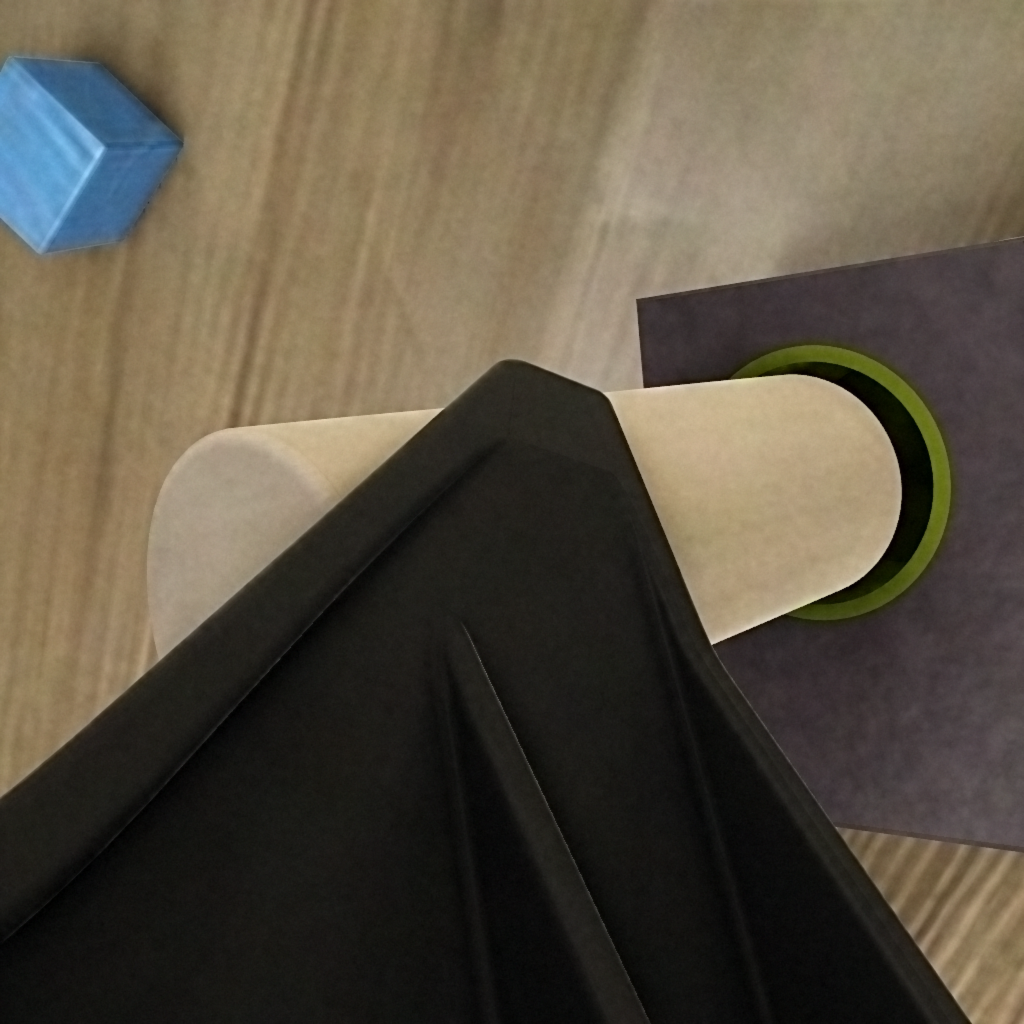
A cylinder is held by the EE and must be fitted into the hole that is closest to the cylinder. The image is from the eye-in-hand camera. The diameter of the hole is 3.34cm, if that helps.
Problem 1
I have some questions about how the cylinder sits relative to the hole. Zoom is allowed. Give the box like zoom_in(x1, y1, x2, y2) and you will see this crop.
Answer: zoom_in(554, 200, 1024, 670)
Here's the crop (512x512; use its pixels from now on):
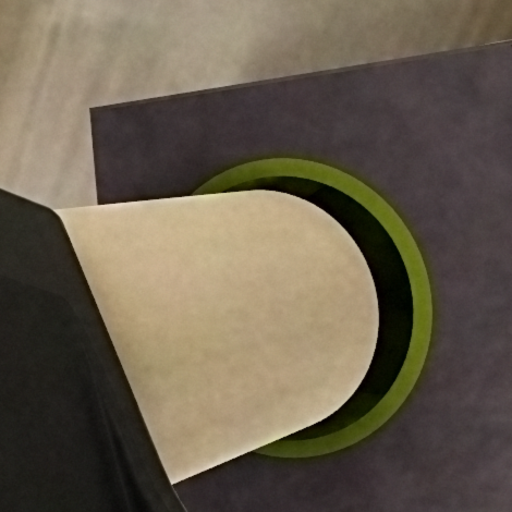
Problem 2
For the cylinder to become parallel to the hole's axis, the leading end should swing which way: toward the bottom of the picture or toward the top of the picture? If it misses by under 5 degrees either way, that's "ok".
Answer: ok
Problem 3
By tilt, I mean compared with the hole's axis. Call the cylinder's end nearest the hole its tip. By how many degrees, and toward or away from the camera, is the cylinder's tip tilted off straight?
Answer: 6.0 degrees, toward the camera.
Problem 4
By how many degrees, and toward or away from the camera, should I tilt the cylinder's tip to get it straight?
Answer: 6.0 degrees, away from the camera.
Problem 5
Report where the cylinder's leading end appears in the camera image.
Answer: (264, 311)
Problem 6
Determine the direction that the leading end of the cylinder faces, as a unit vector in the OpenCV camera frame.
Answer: [0.66, -0.14, 0.74]
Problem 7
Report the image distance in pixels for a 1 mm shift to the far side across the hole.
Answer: 7.6
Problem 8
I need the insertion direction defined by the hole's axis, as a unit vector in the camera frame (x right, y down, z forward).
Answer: [0.58, -0.12, 0.81]
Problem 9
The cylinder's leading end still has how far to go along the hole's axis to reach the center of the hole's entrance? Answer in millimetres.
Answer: 4 mm
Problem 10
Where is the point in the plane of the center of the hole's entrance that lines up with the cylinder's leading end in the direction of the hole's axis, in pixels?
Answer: (276, 308)
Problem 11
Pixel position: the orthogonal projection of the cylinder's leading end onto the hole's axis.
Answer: (266, 313)
